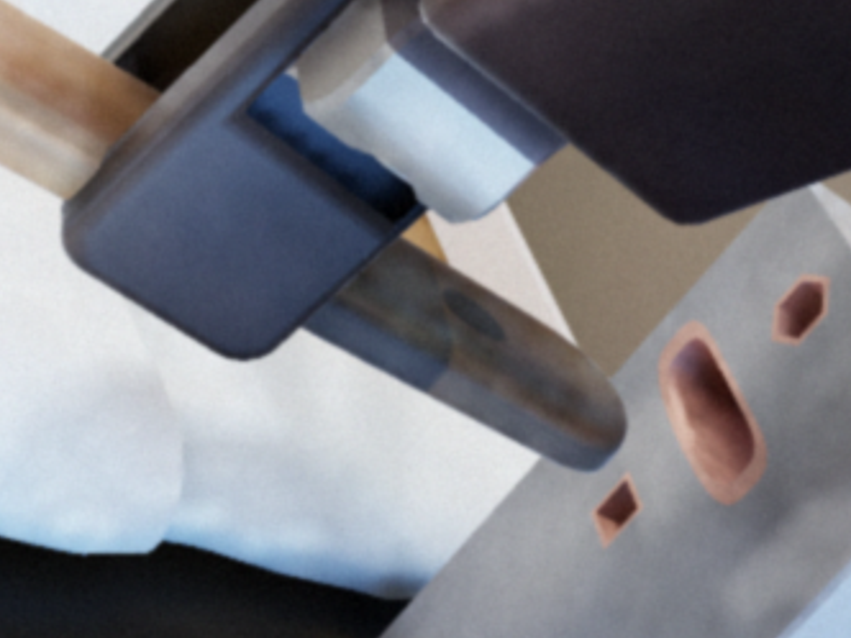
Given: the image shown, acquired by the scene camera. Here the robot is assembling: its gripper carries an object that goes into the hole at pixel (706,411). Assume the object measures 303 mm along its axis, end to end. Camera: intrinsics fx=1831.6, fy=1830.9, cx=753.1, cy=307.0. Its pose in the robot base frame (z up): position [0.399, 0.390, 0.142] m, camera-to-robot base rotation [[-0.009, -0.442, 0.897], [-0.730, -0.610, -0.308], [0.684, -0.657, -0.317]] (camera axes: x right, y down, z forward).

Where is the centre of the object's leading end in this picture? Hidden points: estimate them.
(603,423)
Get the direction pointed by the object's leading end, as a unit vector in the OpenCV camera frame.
[0.70, 0.45, 0.55]
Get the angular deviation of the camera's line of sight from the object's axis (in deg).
59°
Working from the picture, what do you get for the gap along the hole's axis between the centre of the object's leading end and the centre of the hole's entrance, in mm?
9.3 mm
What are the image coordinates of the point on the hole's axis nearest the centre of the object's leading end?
(645,374)
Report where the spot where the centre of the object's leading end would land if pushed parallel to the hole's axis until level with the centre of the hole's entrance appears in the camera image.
(665,459)
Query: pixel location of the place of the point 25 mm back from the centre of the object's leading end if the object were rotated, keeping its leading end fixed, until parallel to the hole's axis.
(419,319)
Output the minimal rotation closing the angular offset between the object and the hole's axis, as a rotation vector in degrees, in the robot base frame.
[1, 0, 0]
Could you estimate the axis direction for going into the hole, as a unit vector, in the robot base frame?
[0.29, -0.96, 0.00]
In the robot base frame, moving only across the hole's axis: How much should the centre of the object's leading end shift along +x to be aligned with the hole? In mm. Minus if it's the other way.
+1.1
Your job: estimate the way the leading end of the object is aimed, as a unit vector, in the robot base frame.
[0.28, -0.96, 0.01]
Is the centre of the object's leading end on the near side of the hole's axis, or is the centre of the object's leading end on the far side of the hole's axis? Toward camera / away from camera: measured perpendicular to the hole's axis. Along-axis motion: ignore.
far side
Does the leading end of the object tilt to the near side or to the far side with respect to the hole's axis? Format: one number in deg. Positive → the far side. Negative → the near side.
-1
